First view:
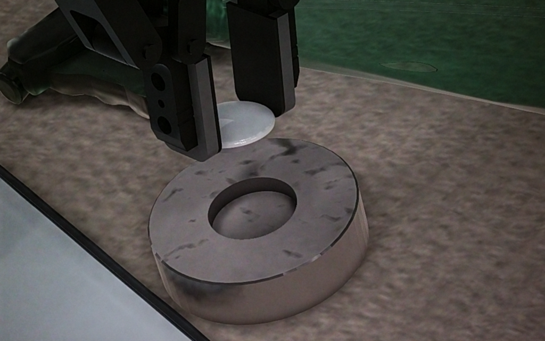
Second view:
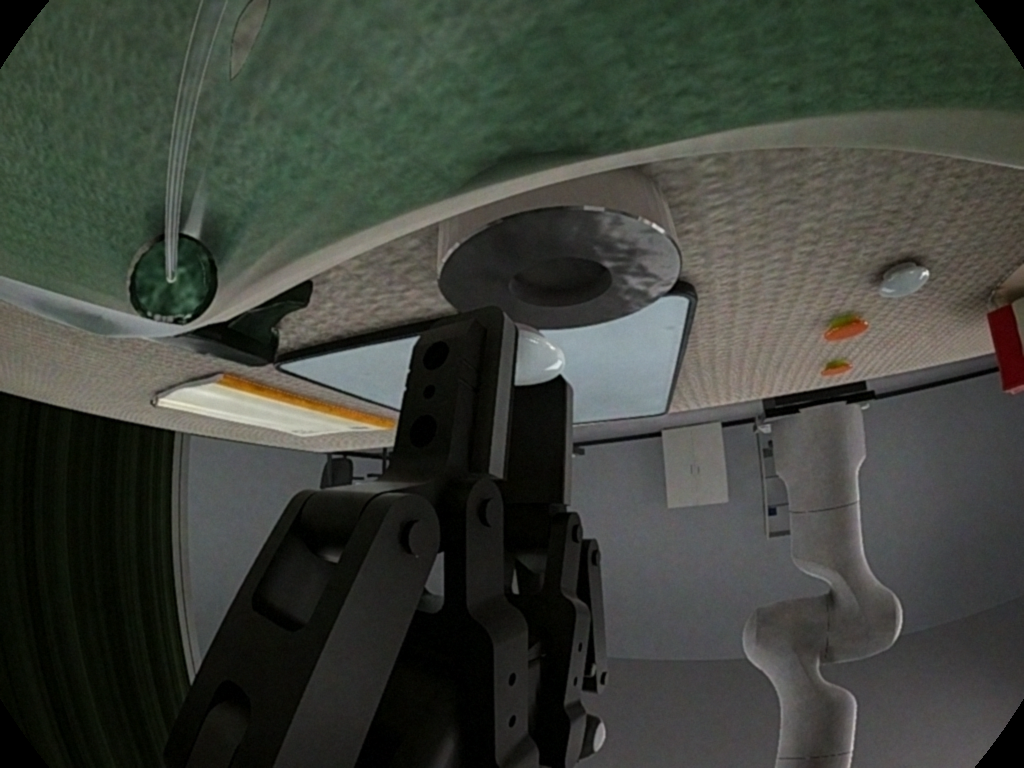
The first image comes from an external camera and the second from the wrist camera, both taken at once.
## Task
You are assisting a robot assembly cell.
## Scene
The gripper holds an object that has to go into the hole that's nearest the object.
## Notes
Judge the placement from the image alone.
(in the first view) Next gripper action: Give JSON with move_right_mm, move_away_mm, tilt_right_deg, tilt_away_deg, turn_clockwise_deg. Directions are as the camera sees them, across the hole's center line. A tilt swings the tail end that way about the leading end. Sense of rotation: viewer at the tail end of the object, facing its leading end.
{"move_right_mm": -0.2, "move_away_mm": -15.5, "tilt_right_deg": -7, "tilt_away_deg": -10, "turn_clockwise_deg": 0}
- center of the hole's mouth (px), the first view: (252, 207)
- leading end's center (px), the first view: (232, 139)
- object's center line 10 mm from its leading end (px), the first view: (228, 112)
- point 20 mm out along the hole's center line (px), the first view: (239, 162)
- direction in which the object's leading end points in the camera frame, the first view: [0.12, 0.86, 0.49]
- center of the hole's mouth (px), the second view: (561, 284)
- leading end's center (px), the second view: (511, 340)
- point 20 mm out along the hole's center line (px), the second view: (567, 348)
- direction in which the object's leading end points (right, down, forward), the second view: [0.12, -0.91, 0.39]
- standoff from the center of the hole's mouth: 18 mm
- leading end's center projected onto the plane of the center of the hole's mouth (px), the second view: (508, 282)
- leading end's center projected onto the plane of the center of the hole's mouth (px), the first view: (244, 179)
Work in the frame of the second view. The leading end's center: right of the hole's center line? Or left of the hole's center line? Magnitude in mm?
15 mm left
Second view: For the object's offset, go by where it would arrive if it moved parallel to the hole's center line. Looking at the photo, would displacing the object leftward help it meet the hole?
No
